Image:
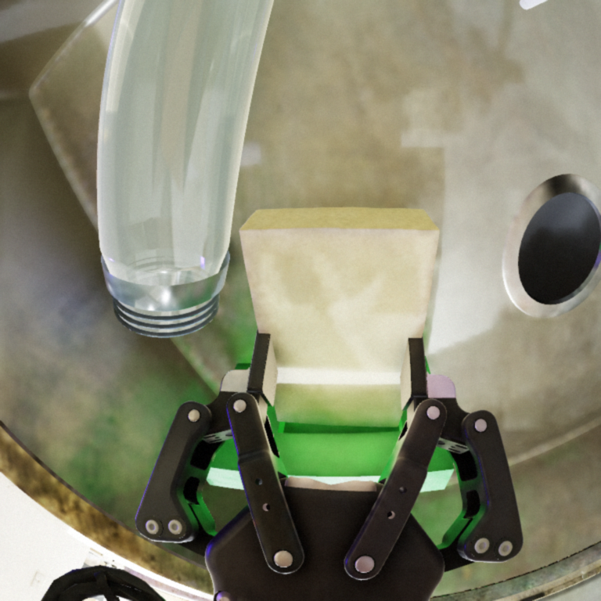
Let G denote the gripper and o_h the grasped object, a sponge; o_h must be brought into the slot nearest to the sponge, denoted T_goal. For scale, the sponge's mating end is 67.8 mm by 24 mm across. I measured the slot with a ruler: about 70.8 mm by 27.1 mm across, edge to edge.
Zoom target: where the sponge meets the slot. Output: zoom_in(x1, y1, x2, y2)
zoom_in(130, 190, 460, 520)
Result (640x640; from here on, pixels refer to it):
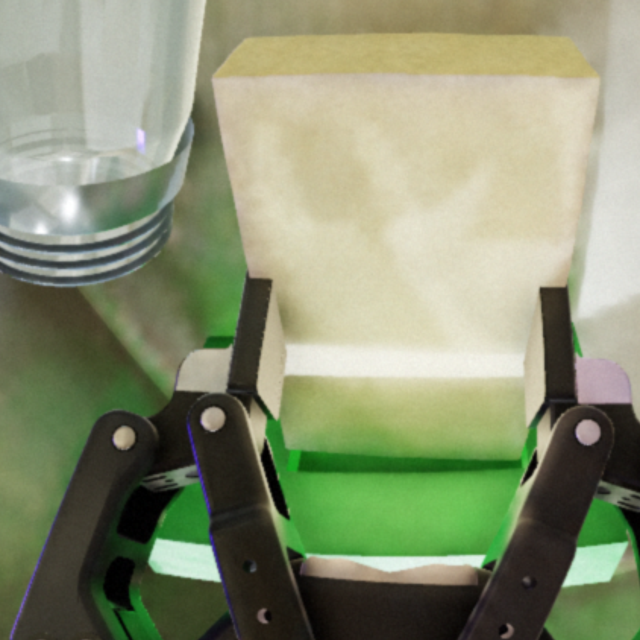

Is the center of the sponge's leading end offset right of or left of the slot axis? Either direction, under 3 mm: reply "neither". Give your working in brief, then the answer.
Leading end at (404, 426), slot at (407, 437)
Gap along the axis ≈ 5.7 mm
Pushed straight in, it lands at (405, 438)
Its miss has a component of 2.0 px left
Scale that way ≈ 3.31 px/mm
Offset = 2.0 / 3.31 = 0.6 mm
=> neither

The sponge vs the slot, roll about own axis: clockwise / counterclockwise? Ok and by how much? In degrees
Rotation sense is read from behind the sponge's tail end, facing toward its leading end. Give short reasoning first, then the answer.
Across its leading end, its midline runs from (292, 419) to (517, 427)
Matched to the slot, that would run from (292, 421) to (517, 426)
So it's rolled about 1° clockwise
=> Clockwise, 1°

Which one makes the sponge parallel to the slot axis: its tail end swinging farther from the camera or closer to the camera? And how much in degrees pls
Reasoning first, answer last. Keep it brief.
If it were straight, the sponge would be seen about 40° from end-on
It's seen about 37° from end-on
Its tail end leans 40 - 37 = 3° closer to the camera, so its leading end points farther from the camera
=> Farther, 3°

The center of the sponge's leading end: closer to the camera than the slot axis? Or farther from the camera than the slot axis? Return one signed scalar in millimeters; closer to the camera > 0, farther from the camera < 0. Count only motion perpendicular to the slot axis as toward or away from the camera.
0.2

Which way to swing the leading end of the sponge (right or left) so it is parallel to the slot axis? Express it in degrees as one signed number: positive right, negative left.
4

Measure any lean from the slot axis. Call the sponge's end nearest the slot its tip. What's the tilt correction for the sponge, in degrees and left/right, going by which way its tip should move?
4° right

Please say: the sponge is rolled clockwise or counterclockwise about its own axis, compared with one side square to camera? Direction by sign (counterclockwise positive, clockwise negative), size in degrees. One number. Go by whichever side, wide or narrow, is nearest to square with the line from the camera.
-1
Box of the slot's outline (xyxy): [285, 399, 529, 471]
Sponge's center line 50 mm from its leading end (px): (408, 300)
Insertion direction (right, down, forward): [0.13, 0.87, 0.48]
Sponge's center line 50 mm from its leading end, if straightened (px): (393, 292)
